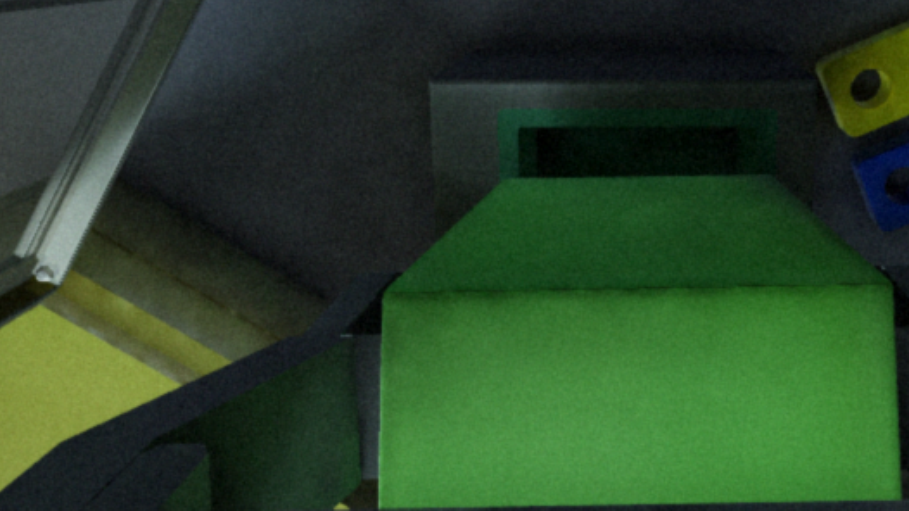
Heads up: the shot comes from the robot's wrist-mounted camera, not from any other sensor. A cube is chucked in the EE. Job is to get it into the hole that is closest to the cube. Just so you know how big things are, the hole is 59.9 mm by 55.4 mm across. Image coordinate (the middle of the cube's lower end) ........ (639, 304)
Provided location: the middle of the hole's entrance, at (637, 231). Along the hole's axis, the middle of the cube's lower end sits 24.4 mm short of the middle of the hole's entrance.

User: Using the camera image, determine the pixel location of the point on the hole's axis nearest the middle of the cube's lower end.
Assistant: (639, 287)

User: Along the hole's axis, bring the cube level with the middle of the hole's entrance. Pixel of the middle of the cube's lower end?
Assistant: (638, 245)

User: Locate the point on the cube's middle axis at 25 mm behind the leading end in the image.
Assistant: (640, 365)

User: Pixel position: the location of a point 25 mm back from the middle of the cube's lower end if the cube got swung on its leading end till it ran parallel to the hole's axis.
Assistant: (641, 393)

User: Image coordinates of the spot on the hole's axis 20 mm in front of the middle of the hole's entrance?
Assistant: (638, 276)

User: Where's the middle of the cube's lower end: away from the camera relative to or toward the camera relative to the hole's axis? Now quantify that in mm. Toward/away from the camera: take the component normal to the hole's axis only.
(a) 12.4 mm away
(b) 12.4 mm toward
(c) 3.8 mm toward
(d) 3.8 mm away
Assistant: d

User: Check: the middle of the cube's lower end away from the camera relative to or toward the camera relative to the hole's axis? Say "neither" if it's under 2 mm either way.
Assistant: away

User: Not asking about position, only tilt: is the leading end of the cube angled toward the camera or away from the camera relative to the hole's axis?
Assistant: away

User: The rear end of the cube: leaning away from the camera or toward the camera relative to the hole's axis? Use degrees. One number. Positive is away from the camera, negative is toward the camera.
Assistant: -11.4

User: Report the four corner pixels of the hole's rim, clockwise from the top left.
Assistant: (517, 126), (757, 126), (751, 330), (522, 332)

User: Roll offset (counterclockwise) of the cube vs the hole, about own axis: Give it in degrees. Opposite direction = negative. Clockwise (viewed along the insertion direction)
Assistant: 0.7
